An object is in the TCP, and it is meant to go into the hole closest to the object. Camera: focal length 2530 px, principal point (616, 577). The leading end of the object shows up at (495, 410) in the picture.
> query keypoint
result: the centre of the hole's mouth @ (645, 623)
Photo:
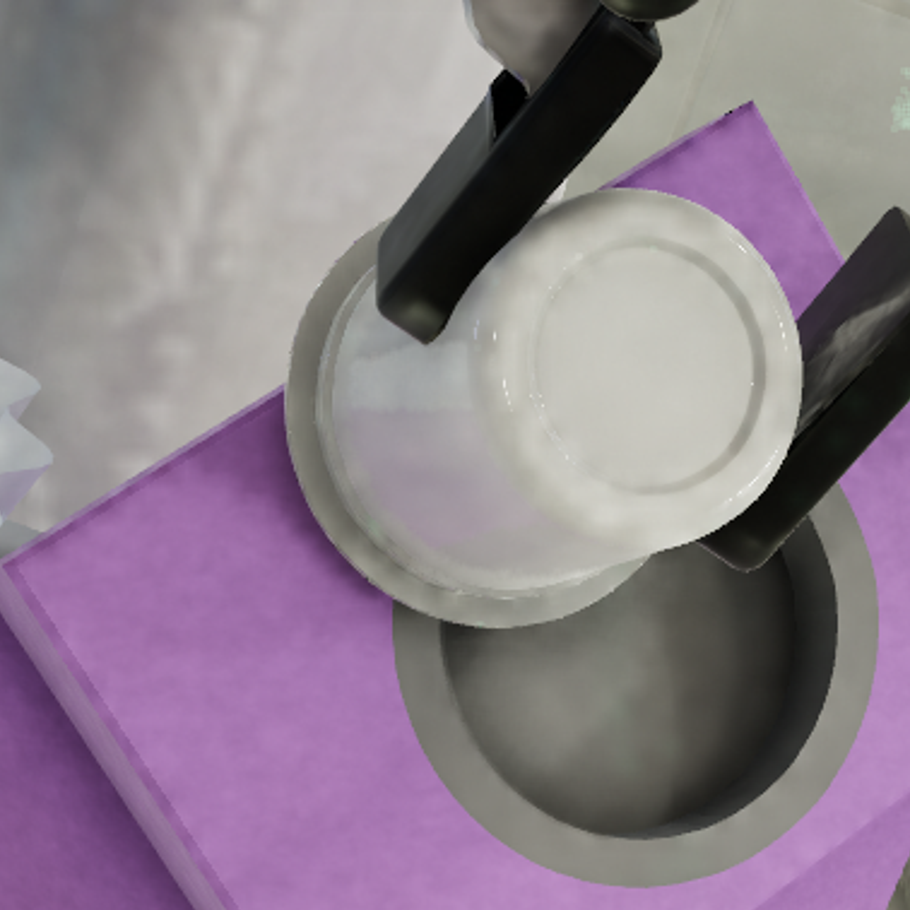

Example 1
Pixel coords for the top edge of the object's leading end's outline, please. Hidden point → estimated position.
(455, 195)
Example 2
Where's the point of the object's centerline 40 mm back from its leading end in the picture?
(629, 371)
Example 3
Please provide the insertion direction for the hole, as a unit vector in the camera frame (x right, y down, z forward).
[-0.37, 0.04, 0.93]
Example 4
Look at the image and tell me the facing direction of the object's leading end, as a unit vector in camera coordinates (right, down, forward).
[-0.38, 0.04, 0.93]
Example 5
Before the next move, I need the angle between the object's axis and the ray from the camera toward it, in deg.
20 degrees
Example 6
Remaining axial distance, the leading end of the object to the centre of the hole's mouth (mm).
1.2 mm
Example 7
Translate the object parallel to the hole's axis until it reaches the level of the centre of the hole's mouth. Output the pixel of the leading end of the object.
(491, 411)
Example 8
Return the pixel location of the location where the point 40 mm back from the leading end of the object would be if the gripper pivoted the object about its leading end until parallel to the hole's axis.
(624, 368)
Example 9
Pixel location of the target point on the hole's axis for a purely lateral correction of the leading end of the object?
(649, 623)
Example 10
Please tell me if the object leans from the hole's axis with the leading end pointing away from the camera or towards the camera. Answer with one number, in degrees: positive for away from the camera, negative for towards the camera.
-1
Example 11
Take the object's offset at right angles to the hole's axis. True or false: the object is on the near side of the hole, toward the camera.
True
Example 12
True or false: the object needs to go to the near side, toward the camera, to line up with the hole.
False
